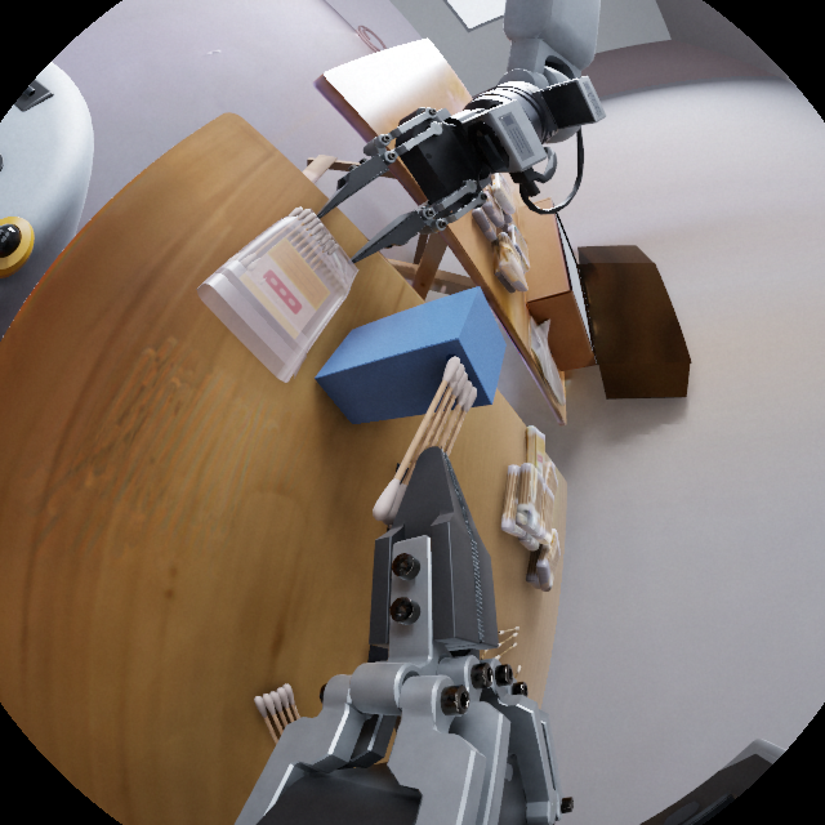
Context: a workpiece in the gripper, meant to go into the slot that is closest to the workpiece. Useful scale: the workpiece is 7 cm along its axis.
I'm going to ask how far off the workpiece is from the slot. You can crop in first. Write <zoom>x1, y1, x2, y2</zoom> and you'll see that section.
<zoom>380, 310, 560, 490</zoom>
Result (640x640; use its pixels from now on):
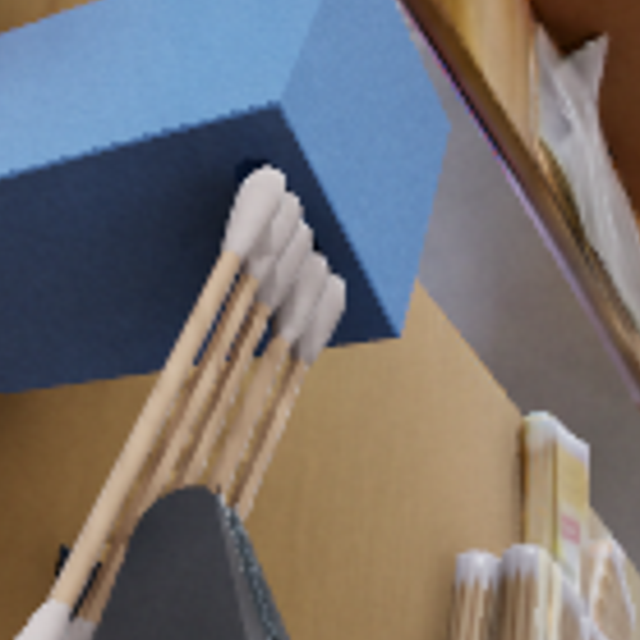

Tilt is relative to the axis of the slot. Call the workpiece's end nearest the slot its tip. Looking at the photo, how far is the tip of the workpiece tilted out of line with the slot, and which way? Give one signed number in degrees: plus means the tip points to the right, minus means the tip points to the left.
3°

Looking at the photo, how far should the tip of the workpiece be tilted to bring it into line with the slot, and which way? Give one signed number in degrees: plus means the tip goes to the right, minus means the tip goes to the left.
-3°

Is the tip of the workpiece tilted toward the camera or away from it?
toward

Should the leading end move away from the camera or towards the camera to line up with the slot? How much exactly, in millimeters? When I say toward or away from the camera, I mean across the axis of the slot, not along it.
away, 4 mm

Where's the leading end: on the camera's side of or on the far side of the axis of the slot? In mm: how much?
camera's side, 4 mm

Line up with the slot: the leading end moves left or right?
left

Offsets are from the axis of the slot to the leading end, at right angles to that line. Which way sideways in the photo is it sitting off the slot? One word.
right

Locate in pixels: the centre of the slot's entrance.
[284, 231]

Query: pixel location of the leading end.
[303, 227]

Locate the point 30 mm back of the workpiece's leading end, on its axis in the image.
[212, 430]

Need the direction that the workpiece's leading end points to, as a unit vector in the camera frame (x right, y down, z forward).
[0.39, -0.73, 0.57]

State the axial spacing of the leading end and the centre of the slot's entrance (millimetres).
2 mm

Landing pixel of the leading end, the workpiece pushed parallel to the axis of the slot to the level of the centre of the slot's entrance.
[307, 215]
